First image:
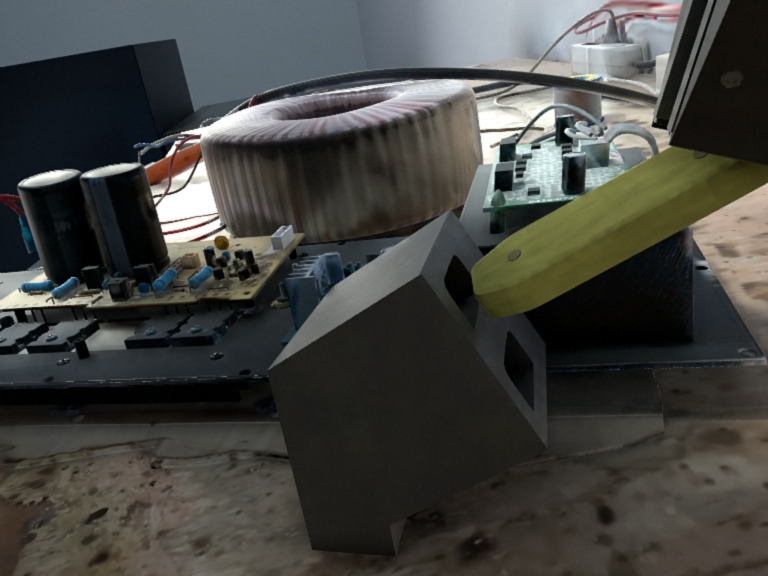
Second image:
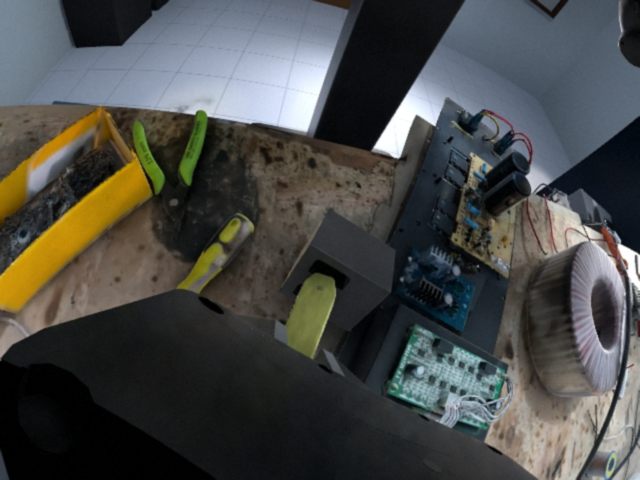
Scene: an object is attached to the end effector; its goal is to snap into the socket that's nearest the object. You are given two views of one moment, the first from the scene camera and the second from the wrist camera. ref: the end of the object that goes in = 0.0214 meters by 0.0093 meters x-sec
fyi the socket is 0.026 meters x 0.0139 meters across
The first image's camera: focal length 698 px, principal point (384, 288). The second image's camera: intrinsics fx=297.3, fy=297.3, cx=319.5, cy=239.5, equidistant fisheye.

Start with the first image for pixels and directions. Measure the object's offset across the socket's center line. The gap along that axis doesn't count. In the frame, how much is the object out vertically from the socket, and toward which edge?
3.1 mm, toward the bottom edge
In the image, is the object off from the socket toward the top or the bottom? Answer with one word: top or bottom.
bottom
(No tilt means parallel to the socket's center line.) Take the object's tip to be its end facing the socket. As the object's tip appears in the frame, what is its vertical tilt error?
Tip tilted up
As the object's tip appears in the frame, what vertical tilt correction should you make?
Tip tilted down
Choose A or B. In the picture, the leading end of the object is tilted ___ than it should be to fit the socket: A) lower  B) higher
B
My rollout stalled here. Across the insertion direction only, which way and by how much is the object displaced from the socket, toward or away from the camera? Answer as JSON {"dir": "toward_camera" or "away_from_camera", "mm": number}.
{"dir": "toward_camera", "mm": 1.2}
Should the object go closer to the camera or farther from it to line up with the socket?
Farther
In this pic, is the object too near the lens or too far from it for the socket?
Too near
